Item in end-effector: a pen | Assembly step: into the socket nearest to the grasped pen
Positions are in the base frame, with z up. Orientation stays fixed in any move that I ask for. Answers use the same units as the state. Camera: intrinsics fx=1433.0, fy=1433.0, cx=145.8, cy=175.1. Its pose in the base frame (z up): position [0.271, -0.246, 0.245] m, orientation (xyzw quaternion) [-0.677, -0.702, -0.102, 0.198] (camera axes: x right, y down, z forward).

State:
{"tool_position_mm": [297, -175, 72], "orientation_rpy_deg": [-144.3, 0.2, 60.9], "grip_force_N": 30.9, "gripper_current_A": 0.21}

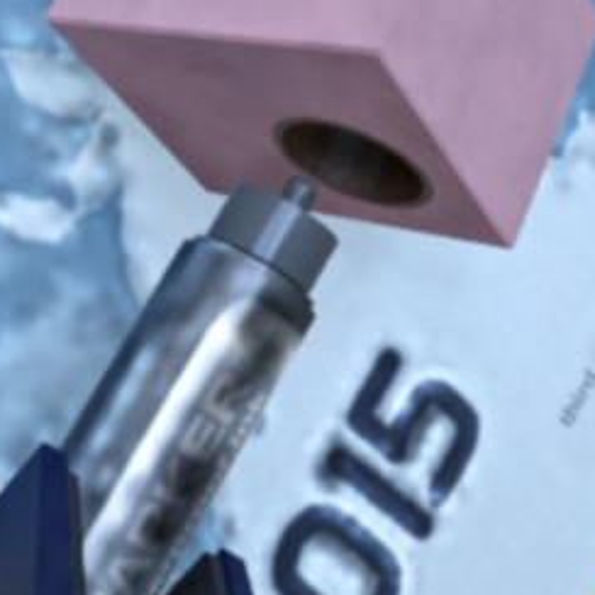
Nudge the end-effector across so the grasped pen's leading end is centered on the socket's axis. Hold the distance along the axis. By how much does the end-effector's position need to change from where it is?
[4, 7, -6]
